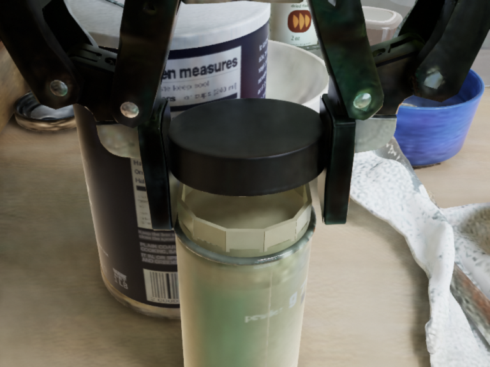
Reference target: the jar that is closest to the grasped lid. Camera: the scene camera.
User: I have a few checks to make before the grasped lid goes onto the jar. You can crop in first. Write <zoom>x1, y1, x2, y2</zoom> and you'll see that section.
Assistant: <zoom>120, 80, 400, 360</zoom>
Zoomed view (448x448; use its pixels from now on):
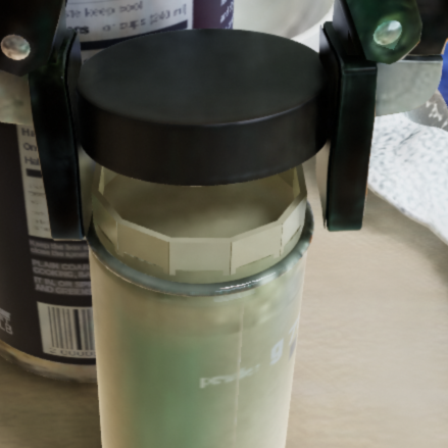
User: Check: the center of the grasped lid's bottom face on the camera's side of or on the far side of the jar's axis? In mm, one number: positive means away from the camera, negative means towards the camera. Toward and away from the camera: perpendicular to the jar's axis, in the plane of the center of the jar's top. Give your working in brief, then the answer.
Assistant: Lower end at (204, 125), jar at (198, 175)
Gap along the axis ≈ 10.3 mm
Pushed straight on, it lands at (203, 168)
Its miss has a component of 7.5 px away from the camera
Scale that way ≈ 2.77 px/mm
Offset = 7.5 / 2.77 = 2.7 mm
Final answer: 2.7
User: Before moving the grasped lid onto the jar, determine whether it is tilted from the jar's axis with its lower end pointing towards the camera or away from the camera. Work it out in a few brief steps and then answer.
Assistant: Lower end at (204, 125)
10 mm back along its center line: (203, 79)
If it were straight, that would be at (205, 81)
The difference has a component of 2.8 px away from the camera
At about 2.49 px/mm, that's 2.8 / 2.49 = 1.1 mm
Its upper end leans asin(1.1 / 10) = 6° that way, so its lower end points towards the camera
Final answer: Towards
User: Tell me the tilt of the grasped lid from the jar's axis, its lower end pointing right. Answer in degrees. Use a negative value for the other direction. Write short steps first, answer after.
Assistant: Lower end at (204, 125)
10 mm back along its center line: (203, 79)
If it were straight, that would be at (205, 81)
The difference has a component of 2.6 px left
At about 5.16 px/mm, that's 2.6 / 5.16 = 0.5 mm
Its upper end leans asin(0.5 / 10) = 3° that way, so its lower end points right
Final answer: 3
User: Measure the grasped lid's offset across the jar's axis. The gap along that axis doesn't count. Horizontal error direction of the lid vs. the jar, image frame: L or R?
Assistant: R
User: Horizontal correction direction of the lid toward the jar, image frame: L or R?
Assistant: L
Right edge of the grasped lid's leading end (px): (330, 122)
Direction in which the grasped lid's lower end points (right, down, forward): [0.03, 0.88, 0.46]
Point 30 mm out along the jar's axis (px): (201, 42)
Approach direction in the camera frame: [-0.02, 0.83, 0.56]
